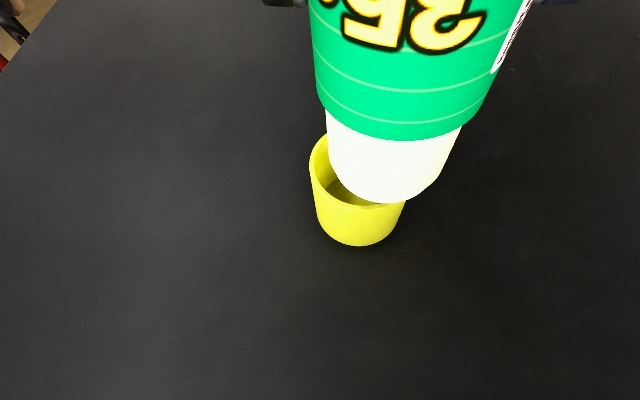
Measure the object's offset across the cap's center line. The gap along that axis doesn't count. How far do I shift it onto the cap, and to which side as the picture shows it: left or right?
5.4 mm to the left

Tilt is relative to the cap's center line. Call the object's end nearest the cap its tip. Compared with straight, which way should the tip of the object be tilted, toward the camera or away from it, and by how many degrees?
Away from the camera, 2°

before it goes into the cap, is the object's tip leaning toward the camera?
yes

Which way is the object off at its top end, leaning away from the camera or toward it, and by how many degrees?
Away from the camera, 2°

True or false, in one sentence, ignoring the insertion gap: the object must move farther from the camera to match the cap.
True, it must move farther from the camera.
